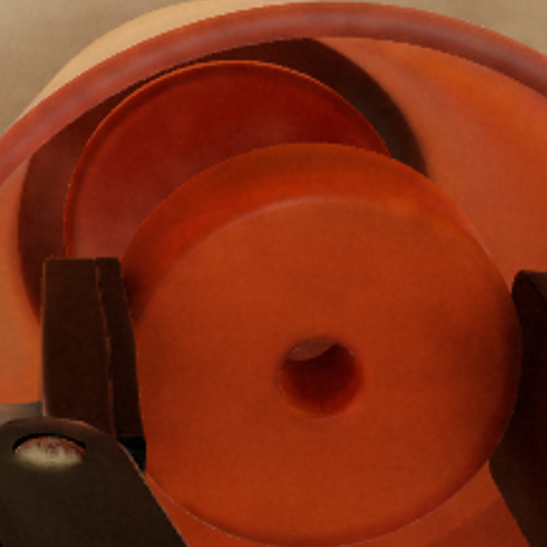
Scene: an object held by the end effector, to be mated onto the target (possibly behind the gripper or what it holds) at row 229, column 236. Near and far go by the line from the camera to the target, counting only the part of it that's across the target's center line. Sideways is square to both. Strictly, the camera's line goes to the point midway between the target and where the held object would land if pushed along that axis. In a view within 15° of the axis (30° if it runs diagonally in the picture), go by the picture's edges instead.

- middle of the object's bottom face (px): [300, 325]
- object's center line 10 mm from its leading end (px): [318, 373]
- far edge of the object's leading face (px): [359, 486]
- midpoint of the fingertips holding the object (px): [305, 358]
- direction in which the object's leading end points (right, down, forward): [-0.02, -0.36, 0.93]
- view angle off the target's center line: 16 deg
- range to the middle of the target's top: 19.9 cm
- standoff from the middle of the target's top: 26.7 mm
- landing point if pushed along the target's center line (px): [270, 248]
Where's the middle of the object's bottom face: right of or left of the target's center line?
right
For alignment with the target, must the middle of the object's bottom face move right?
no
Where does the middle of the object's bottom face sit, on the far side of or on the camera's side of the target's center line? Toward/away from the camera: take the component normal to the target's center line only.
far side
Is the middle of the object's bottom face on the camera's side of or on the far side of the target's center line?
far side
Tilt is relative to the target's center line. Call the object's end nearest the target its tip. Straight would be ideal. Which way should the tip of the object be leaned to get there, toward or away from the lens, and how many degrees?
Away from the lens, 8°
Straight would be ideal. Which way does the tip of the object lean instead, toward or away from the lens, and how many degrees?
Toward the lens, 8°
